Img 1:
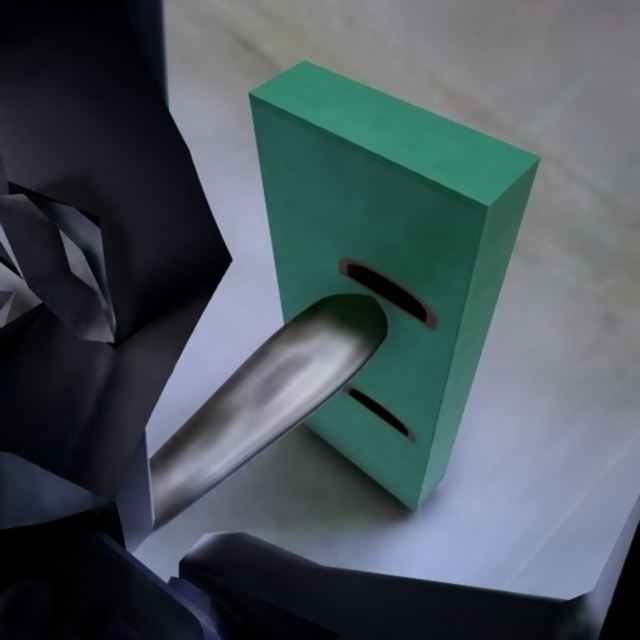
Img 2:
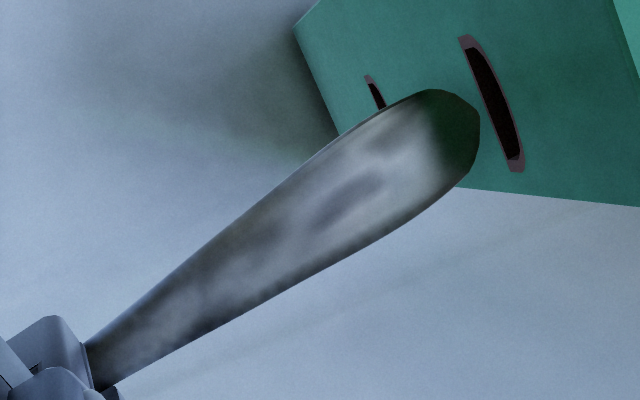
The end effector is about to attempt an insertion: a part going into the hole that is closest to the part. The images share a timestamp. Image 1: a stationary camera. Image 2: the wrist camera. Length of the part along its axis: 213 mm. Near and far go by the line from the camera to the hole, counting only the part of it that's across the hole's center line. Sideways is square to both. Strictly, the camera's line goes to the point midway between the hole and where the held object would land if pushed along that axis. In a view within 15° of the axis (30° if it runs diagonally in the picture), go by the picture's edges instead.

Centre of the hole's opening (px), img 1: (385, 288)
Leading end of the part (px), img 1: (371, 298)
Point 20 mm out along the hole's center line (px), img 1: (332, 337)
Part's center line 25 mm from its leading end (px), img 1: (307, 358)
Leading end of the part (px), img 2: (475, 113)
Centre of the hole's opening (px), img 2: (496, 104)
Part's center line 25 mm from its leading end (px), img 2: (380, 176)
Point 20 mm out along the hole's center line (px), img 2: (413, 146)
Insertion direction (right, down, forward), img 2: [0.87, -0.44, 0.19]
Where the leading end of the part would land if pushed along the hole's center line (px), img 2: (496, 102)
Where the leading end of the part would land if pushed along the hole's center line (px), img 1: (384, 286)
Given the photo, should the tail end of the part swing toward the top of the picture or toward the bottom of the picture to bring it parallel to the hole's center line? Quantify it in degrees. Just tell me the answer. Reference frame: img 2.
6 degrees up
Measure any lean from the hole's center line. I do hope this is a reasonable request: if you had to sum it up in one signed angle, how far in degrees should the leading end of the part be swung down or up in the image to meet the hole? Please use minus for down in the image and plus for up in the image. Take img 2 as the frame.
-6°
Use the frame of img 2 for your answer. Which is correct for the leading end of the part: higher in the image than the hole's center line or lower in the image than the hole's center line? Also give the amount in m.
0.0003 m higher
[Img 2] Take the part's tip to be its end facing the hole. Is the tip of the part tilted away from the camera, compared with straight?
Yes
